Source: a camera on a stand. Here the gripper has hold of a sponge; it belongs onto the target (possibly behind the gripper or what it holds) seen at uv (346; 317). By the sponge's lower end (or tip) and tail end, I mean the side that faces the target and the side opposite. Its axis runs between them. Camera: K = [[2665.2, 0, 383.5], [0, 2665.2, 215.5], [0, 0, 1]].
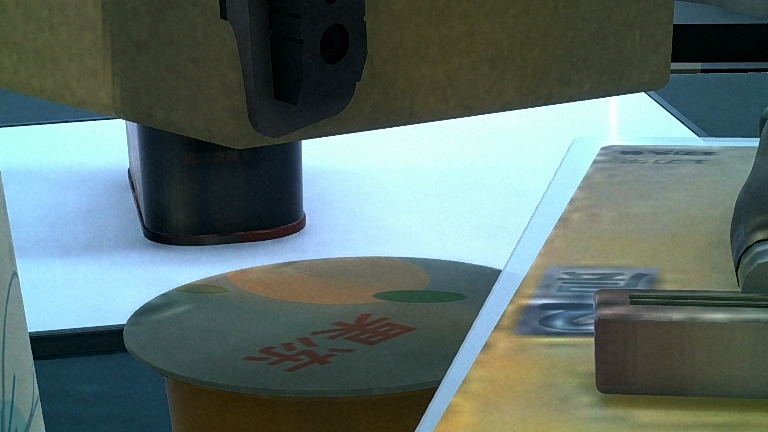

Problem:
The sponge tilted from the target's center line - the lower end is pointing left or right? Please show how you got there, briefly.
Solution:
Lower end at x=324, y=87
10 mm back along its center line: x=327, y=31
If it were straight, that would be at x=322, y=32
The difference has a component of 5.6 px right
At about 5.6 px/mm, that's 5.6 / 5.6 = 1.0 mm
Its tail end leans asin(1.0 / 10) = 6° that way, so its lower end points left
Answer: left
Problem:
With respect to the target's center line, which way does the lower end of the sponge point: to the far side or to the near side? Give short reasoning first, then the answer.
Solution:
Lower end at x=324, y=87
10 mm back along its center line: x=327, y=31
If it were straight, that would be at x=322, y=32
The difference has a component of 0.5 px to the far side
At about 1.09 px/mm, that's 0.5 / 1.09 = 0.5 mm
Its tail end leans asin(0.5 / 10) = 3° that way, so its lower end points to the near side
Answer: near side
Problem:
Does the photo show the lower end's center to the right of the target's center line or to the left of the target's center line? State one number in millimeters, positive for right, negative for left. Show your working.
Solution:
Lower end at x=324, y=87, target at x=346, y=317
Gap along the axis ≈ 43.9 mm
Pushed straight on, it lands at x=335, y=320
Its miss has a component of 10.9 px left
Scale that way ≈ 5.43 px/mm
Offset = 10.9 / 5.43 = 2.0 mm
Answer: -2.0
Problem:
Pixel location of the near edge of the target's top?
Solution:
x=350, y=390
